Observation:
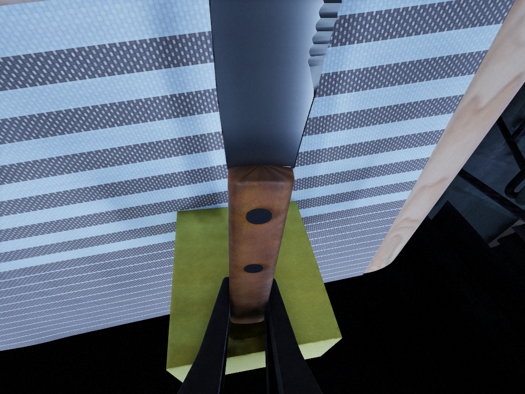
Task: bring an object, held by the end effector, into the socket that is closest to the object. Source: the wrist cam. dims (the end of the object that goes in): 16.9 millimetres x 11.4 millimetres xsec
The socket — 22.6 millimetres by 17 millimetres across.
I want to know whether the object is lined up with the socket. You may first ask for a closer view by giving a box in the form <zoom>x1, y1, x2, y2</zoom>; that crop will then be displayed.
<zoom>190, 240, 300, 350</zoom>
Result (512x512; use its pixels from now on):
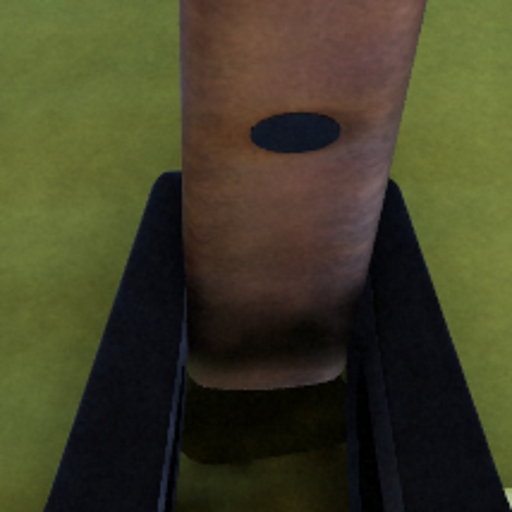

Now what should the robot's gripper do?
Turn the object 6° anticlockwise, as seen from its back end. Then guide it straight in.

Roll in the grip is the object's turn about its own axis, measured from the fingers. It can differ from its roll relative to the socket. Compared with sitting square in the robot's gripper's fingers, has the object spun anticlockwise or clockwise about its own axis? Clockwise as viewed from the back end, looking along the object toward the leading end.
anticlockwise
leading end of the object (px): [263, 337]
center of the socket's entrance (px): [275, 368]
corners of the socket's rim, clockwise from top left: [164, 304], [362, 275], [391, 436], [176, 473]
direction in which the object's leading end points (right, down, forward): [-0.07, 0.65, 0.75]
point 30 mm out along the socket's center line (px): [285, 265]
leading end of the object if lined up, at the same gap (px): [276, 357]
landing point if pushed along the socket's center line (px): [262, 349]
